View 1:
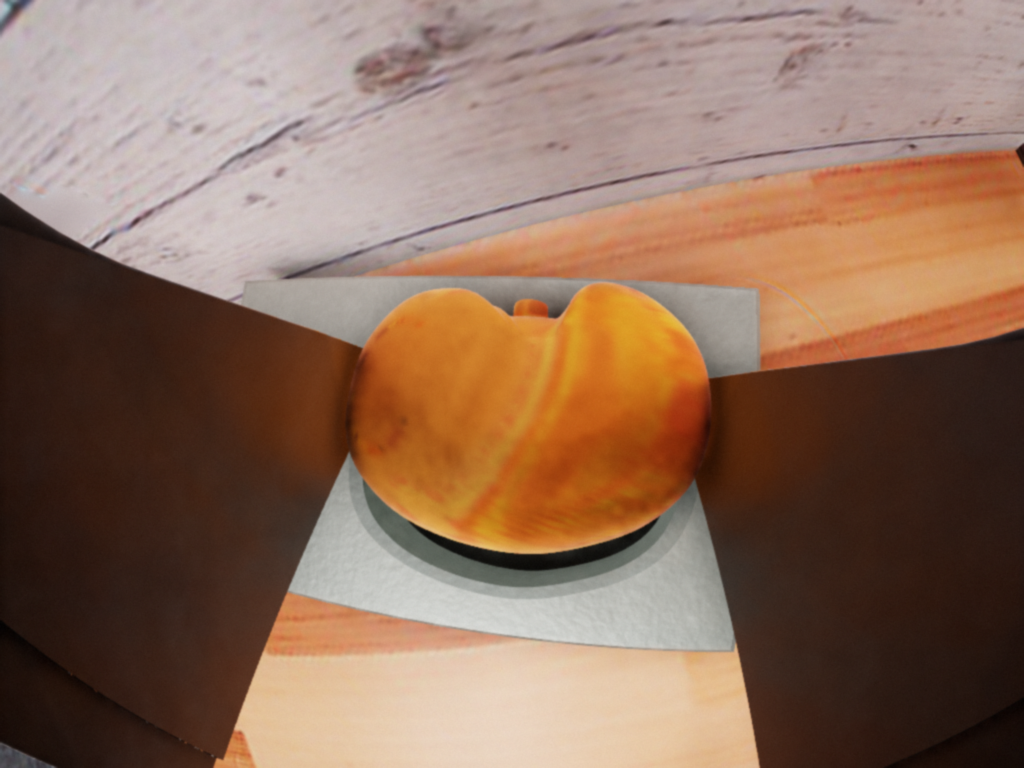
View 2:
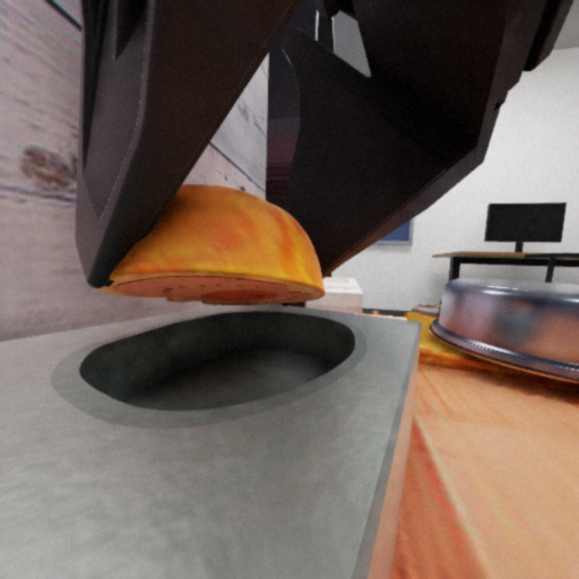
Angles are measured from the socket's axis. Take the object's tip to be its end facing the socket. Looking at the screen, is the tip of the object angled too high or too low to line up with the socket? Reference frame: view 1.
Too low

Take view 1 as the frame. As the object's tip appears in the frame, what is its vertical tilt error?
Tip tilted down

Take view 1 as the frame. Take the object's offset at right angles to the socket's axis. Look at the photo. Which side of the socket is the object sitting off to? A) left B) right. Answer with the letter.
B

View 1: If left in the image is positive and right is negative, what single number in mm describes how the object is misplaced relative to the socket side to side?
-4.0 mm

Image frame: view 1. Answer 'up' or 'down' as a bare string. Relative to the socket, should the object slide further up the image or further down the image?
down

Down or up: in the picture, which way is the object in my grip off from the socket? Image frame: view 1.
up

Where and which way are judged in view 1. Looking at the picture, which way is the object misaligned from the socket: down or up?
Up

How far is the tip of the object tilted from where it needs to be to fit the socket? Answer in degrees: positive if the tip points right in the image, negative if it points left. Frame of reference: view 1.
-11°
